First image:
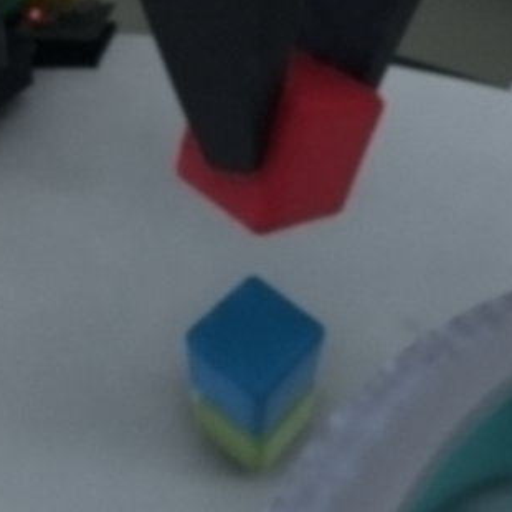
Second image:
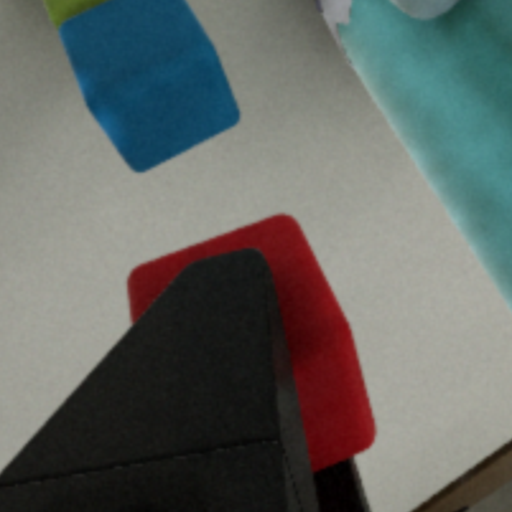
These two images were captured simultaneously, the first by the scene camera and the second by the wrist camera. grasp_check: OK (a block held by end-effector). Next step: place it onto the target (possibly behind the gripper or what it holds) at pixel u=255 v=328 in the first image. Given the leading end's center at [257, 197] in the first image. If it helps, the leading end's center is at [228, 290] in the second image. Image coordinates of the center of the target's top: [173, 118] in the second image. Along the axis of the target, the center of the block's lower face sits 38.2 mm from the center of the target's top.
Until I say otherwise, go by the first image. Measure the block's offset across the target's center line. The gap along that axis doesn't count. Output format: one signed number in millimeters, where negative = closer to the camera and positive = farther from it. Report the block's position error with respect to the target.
4.5
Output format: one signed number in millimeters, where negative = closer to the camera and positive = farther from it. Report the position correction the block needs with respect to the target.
-4.5
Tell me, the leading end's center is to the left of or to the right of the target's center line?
Left
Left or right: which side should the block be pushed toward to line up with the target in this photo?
right
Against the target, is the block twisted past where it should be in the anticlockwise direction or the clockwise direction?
clockwise
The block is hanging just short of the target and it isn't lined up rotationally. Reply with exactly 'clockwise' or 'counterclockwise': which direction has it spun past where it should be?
clockwise
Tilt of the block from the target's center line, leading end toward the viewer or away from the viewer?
Toward
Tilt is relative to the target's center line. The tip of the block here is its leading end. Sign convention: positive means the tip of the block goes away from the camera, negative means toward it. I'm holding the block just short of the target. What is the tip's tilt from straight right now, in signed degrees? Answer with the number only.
-20
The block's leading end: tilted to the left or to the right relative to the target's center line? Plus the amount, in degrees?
10° left
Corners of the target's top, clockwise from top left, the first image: [182, 332], [253, 269], [328, 325], [260, 396]
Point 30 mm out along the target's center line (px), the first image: [262, 243]
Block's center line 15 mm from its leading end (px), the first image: [280, 125]
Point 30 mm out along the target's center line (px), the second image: [235, 240]
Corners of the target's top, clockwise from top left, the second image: [90, 110], [214, 48], [244, 125], [138, 179]
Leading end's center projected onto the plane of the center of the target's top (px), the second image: [149, 122]
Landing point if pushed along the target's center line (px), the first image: [248, 312]
